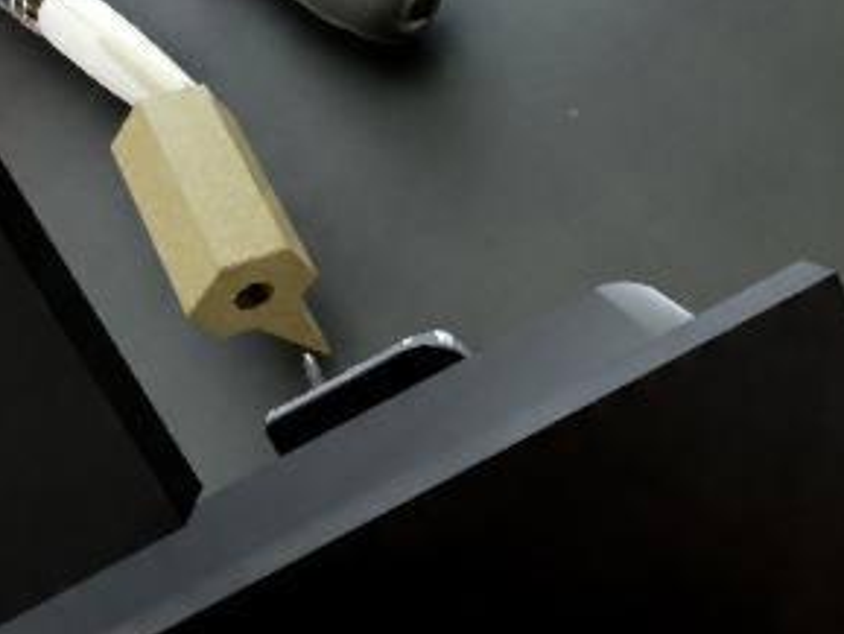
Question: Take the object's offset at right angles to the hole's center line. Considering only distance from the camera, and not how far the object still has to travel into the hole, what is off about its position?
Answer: It is too close to the camera

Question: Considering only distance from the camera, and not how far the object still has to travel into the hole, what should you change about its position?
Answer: Move it farther from the camera

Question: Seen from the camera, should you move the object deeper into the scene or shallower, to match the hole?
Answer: Deeper

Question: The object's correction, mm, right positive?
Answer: -3.7 mm

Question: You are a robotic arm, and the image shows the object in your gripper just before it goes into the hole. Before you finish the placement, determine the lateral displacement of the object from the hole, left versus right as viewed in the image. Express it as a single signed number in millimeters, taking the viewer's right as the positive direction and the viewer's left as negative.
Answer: +3.7 mm
